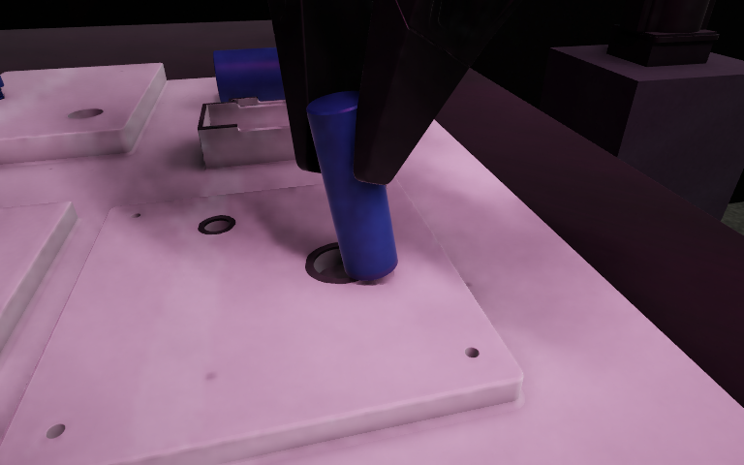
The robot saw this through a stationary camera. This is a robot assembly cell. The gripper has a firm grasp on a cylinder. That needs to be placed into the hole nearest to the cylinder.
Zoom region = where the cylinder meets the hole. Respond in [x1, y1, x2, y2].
[260, 60, 570, 370]
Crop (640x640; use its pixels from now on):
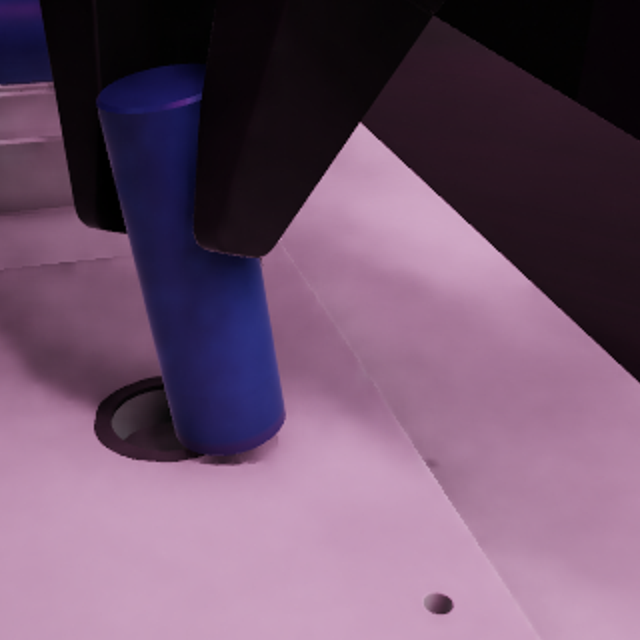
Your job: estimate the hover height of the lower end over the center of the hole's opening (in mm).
1.6
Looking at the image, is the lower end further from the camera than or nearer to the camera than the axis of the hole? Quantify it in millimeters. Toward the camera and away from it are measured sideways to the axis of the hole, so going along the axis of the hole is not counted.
4.6 mm nearer
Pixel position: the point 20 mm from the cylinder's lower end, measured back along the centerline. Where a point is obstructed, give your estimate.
(205, 302)
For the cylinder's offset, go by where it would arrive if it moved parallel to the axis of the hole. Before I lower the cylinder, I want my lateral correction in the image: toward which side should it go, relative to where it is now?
The left.
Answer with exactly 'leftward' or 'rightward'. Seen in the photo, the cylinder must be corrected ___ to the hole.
leftward
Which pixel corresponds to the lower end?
(230, 422)
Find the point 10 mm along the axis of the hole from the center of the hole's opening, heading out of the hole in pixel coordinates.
(165, 358)
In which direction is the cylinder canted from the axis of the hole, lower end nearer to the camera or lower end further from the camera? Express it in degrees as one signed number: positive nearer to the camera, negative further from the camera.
-0.2
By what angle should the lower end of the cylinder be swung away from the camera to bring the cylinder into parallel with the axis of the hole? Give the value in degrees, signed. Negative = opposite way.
-0.2
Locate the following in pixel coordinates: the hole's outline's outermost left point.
(110, 418)
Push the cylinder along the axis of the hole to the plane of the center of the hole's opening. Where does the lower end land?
(230, 432)
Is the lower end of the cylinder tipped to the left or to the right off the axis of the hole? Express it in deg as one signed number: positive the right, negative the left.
9.0
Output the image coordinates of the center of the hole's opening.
(168, 416)
